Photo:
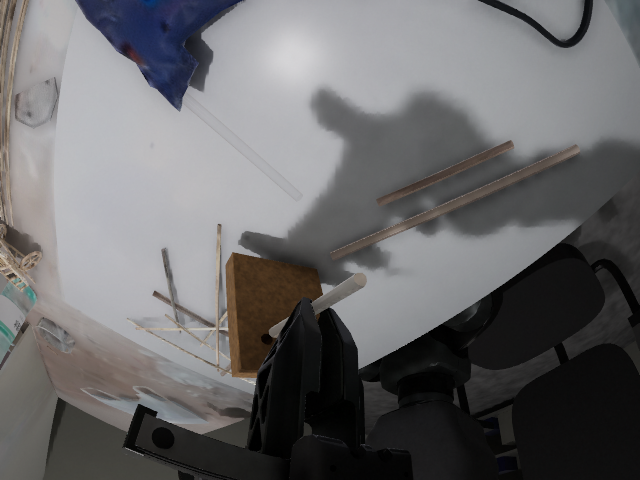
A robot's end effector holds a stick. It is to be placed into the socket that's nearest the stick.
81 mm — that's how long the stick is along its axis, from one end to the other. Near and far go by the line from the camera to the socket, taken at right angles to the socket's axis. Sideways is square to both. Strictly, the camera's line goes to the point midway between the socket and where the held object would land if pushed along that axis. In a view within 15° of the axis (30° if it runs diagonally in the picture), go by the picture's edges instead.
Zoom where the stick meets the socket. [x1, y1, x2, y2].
[200, 300, 300, 400]
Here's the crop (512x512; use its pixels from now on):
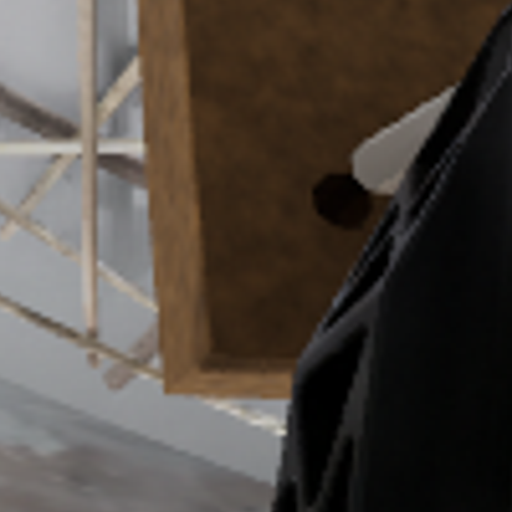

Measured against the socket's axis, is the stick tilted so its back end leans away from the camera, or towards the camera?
towards

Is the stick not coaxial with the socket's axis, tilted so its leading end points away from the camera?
yes

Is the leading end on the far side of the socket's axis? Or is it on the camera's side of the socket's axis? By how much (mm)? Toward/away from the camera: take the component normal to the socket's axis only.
5.0 mm to the camera's side

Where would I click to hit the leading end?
[379, 166]

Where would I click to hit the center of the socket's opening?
[343, 200]

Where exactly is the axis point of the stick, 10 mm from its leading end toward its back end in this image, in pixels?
[416, 144]

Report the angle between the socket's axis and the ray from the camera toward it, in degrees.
34.3

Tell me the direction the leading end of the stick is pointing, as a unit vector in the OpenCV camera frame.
[-0.53, 0.47, 0.71]

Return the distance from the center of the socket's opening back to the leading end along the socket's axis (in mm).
17.5

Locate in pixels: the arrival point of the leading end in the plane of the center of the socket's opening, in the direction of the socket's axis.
[319, 223]
